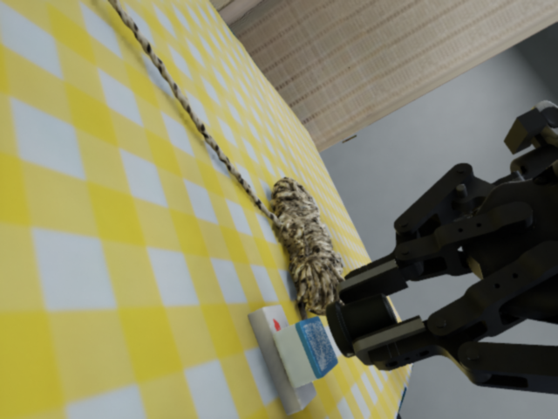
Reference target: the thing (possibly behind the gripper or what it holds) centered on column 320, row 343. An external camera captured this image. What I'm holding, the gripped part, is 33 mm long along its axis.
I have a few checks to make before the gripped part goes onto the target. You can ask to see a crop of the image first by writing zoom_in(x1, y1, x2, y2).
zoom_in(240, 250, 400, 410)
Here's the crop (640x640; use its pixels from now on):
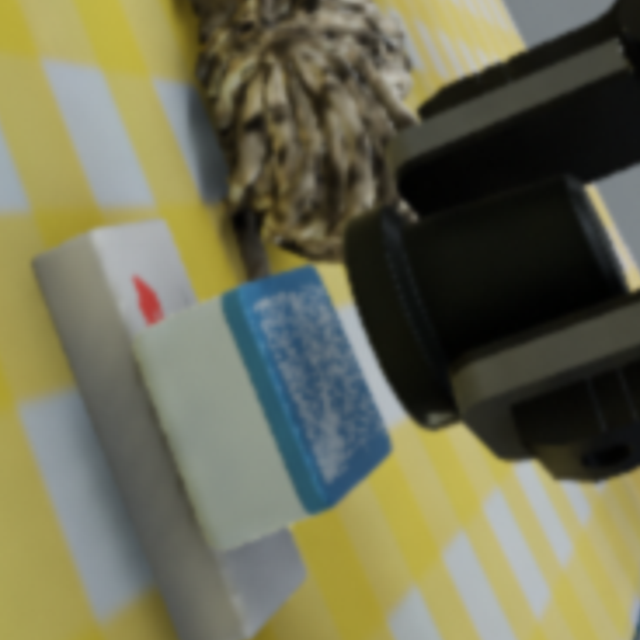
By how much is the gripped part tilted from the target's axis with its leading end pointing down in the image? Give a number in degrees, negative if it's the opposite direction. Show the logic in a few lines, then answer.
Leading end at (386, 323)
30 mm back along its center line: (584, 248)
If it were straight, that would be at (580, 240)
The difference has a component of 8.6 px down in the image
At about 7.68 px/mm, that's 8.6 / 7.68 = 1.1 mm
Its back end leans asin(1.1 / 30) = 2° that way, so its leading end points up in the image
Answer: -2
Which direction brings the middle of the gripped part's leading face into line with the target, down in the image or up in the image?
down
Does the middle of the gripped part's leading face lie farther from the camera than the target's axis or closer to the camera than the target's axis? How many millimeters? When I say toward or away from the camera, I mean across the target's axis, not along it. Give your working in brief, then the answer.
Leading end at (386, 323), target at (322, 373)
Gap along the axis ≈ 13.3 mm
Pushed straight on, it lands at (304, 358)
Its miss has a component of 11.4 px closer to the camera
Scale that way ≈ 1.97 px/mm
Offset = 11.4 / 1.97 = 5.8 mm
Answer: 5.8 mm closer
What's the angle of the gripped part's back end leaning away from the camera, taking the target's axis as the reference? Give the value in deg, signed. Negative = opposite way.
1
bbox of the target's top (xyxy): [237, 260, 397, 513]
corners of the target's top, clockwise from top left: (237, 284), (315, 260), (397, 451), (331, 513)
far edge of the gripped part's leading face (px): (407, 315)
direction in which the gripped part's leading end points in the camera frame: [-0.88, 0.42, 0.23]
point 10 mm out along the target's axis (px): (383, 347)
